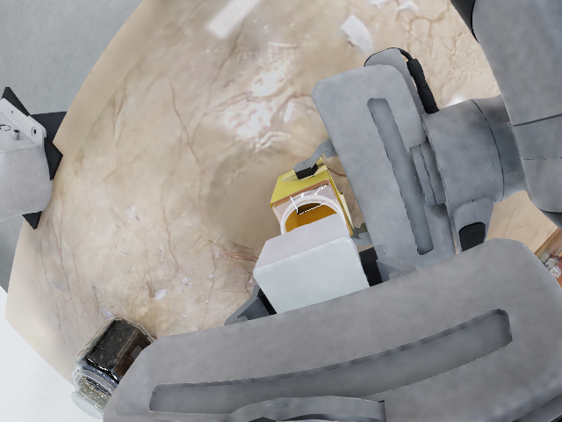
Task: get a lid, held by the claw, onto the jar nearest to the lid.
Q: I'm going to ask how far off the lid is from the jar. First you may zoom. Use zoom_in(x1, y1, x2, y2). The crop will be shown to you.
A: zoom_in(230, 150, 410, 330)
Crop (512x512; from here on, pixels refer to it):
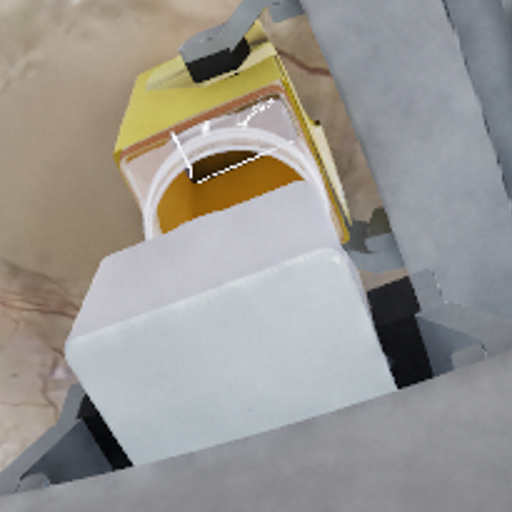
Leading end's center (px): (245, 312)
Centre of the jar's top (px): (238, 233)
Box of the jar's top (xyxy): [147, 145, 328, 313]
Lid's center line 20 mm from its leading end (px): (247, 364)
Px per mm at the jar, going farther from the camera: 3.5
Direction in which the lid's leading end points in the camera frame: [0.08, -0.39, 0.92]
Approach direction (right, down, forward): [0.06, -0.33, 0.94]
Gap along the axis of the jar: 34 mm
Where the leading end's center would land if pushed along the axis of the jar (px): (238, 249)
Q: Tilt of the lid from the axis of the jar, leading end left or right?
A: Right
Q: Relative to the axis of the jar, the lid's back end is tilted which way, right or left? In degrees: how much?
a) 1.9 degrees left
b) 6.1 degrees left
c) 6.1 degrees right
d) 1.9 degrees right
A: a
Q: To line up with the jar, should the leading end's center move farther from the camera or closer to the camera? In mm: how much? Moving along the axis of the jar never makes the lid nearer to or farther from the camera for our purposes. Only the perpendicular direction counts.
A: 5 mm closer
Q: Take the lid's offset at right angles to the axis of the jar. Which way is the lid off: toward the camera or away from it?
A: Away from the camera, 5 mm.
